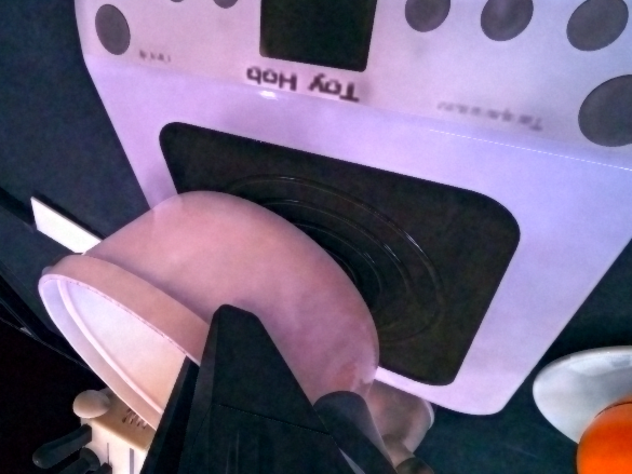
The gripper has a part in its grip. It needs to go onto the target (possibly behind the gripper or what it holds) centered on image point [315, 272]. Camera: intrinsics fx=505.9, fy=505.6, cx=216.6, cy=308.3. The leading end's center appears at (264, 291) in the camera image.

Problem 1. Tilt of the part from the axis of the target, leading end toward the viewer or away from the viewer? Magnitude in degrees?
Away, 3 degrees
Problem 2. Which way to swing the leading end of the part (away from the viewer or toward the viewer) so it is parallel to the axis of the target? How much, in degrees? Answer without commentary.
Toward, 3 degrees
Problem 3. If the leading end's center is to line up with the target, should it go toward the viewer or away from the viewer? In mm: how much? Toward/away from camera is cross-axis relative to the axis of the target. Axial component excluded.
Toward, 12.2 mm
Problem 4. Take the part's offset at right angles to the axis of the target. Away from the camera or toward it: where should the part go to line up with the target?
Toward it
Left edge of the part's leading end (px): (170, 220)
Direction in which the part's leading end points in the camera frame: [0.61, -0.69, 0.40]
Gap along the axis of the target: 11.3 mm
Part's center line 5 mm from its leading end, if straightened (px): (258, 301)
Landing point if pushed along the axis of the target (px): (278, 269)
